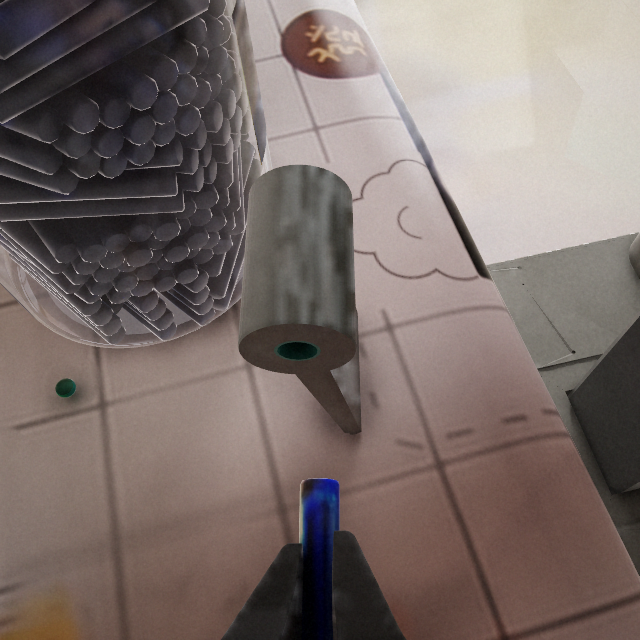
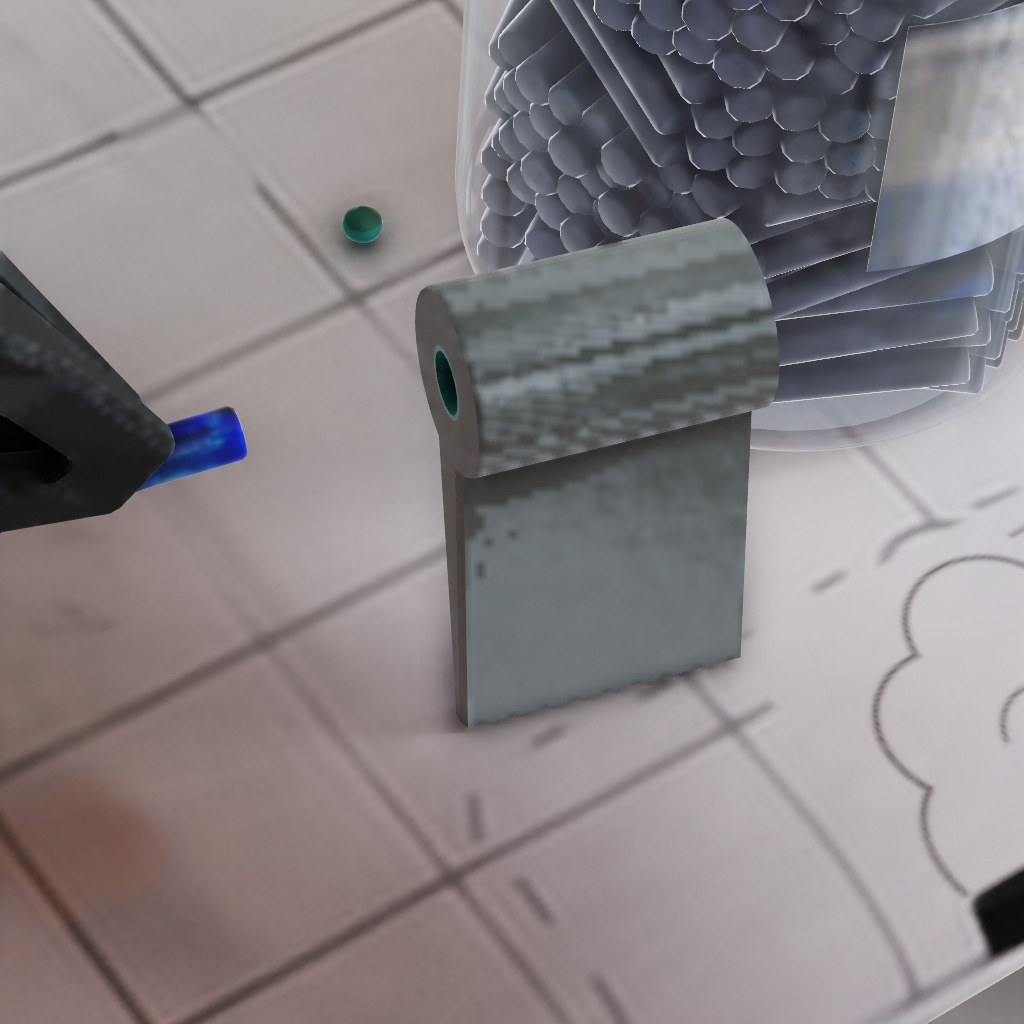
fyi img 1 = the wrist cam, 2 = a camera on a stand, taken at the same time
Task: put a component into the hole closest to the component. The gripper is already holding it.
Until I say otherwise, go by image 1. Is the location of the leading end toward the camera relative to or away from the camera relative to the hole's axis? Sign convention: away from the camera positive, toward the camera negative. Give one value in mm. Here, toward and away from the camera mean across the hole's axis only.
-7

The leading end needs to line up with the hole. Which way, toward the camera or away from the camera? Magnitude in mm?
7 mm away

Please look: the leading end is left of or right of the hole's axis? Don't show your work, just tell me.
Right

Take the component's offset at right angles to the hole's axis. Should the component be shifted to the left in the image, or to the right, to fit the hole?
It should be shifted to the left.

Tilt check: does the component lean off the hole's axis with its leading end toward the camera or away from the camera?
Toward

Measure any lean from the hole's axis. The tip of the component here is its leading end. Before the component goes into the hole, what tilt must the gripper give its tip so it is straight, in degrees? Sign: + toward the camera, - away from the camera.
-6°

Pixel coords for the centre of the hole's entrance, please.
(297, 351)

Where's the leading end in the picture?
(319, 480)

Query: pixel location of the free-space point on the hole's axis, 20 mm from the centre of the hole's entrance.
(295, 438)

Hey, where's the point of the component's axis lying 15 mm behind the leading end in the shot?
(319, 566)

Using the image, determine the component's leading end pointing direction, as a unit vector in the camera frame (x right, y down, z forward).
[0.01, -0.92, 0.38]

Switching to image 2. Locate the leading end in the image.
(240, 430)

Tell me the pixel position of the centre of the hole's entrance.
(446, 383)

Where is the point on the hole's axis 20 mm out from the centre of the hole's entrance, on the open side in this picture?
(304, 416)

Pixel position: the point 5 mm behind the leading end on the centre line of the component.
(203, 441)

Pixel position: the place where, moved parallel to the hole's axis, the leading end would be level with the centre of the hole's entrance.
(461, 378)

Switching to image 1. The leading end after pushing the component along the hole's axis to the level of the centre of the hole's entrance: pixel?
(320, 336)
